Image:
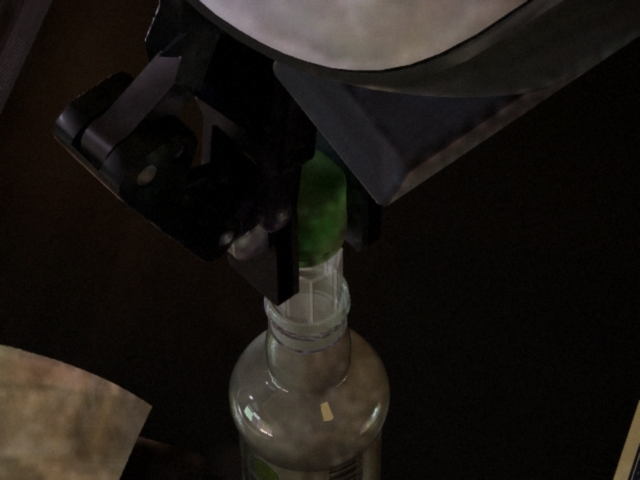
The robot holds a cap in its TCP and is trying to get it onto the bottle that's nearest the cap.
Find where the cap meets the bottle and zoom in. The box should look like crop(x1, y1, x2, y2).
crop(230, 130, 410, 310)
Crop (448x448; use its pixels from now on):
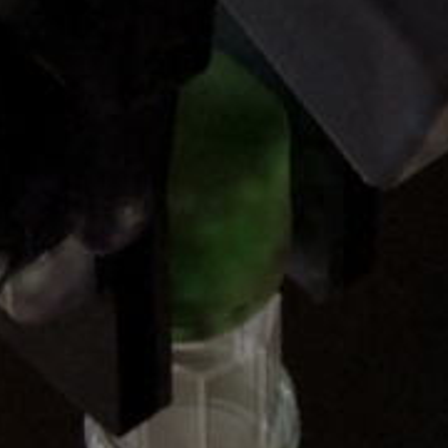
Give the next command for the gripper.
It's lined up and straight, so guide it straight on.
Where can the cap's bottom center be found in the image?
[174, 255]
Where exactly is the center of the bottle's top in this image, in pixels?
[189, 309]
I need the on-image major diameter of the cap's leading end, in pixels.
224 px
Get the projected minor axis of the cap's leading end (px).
176 px
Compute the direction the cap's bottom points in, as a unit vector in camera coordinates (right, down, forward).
[0.00, 0.61, 0.79]
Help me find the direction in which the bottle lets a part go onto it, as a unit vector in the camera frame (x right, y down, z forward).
[0.01, 0.62, 0.78]
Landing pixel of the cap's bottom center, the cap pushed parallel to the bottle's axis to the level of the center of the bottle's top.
[175, 301]
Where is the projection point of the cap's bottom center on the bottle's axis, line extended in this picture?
[188, 263]
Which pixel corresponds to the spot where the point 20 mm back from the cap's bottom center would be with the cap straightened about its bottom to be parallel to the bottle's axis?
[171, 140]
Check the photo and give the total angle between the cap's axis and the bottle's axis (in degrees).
1 degree
